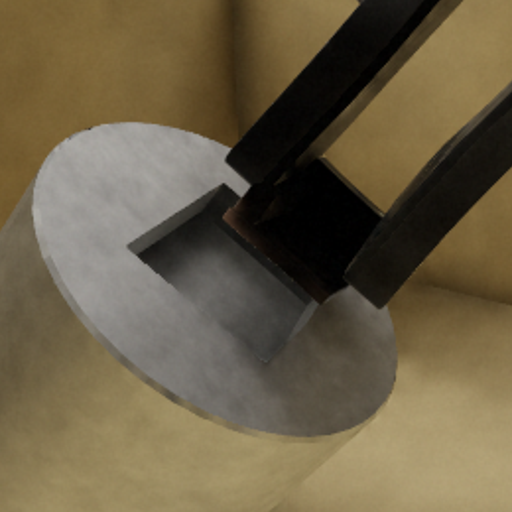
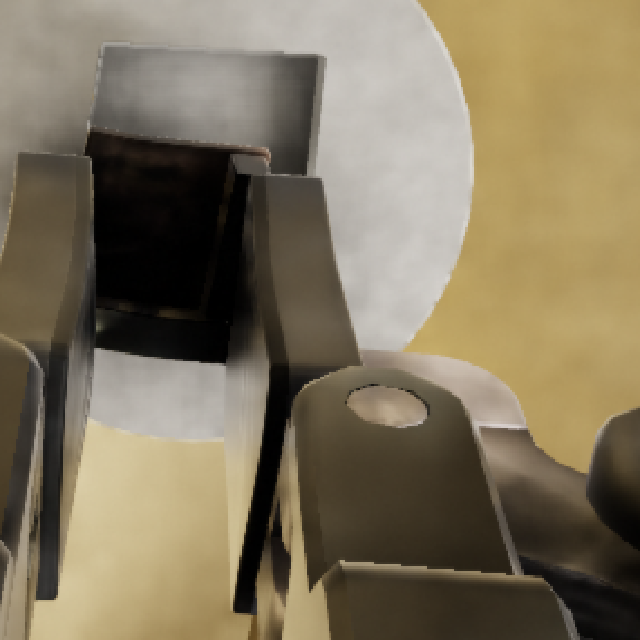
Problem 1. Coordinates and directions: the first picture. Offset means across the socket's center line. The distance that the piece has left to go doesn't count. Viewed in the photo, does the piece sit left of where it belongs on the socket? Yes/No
No

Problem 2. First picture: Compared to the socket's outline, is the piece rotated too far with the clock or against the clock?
with

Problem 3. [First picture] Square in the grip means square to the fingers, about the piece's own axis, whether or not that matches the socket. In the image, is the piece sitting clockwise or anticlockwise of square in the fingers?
clockwise

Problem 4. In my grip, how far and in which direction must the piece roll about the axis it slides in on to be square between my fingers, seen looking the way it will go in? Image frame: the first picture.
5° counterclockwise

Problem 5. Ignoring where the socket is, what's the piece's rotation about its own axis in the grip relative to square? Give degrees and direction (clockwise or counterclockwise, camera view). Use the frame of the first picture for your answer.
5° clockwise

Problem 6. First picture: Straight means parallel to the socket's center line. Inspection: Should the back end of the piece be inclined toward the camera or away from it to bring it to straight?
The back end should be inclined 12° toward the camera.

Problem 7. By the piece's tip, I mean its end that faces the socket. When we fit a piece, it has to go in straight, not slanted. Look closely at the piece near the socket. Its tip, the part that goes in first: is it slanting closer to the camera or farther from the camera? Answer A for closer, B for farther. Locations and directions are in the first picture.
A

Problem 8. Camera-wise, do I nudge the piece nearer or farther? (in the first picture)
nearer

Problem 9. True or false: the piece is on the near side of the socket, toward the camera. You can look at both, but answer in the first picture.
False
